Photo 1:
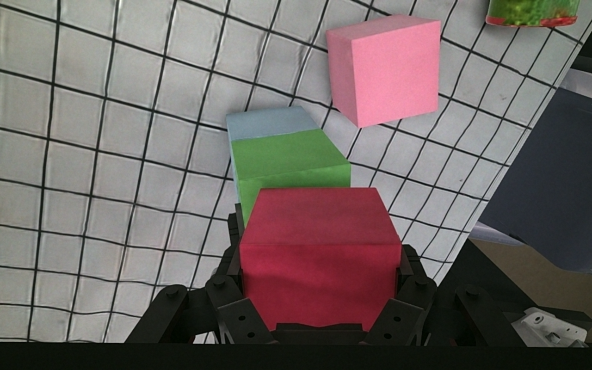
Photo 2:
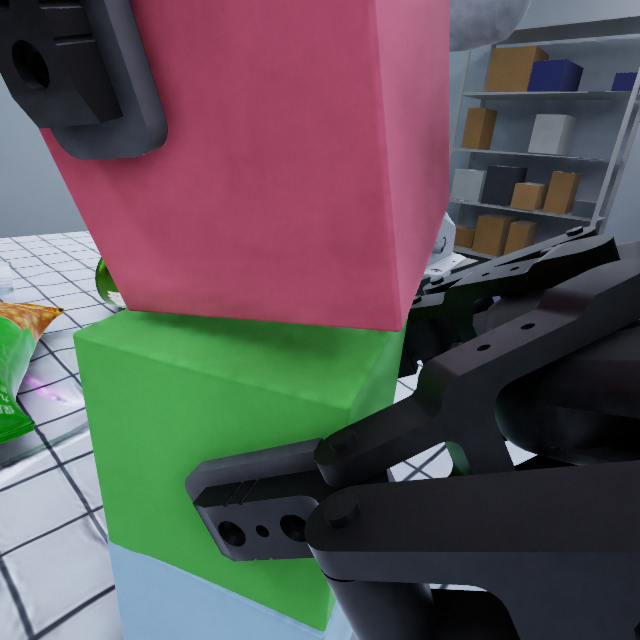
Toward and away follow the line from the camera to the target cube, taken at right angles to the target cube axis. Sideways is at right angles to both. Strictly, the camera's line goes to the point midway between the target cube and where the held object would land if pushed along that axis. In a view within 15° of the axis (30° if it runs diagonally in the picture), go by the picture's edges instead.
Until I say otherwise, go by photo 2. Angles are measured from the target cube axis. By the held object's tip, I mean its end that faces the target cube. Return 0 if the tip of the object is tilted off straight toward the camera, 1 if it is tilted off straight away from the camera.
1
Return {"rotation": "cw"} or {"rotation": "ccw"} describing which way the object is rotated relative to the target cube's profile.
{"rotation": "cw"}
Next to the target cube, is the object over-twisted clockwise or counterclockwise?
clockwise
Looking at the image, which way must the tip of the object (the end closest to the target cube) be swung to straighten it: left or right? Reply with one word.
left
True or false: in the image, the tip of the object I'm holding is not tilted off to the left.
True
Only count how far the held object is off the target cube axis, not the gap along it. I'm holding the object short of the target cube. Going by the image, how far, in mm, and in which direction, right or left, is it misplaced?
9.5 mm, right
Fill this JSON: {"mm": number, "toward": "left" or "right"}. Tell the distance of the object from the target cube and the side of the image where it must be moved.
{"mm": 9.5, "toward": "left"}
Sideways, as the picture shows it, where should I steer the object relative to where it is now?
Further left
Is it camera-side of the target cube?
No.
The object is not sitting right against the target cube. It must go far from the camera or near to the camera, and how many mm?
Near to the camera, by 4.9 mm.
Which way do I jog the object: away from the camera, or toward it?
toward
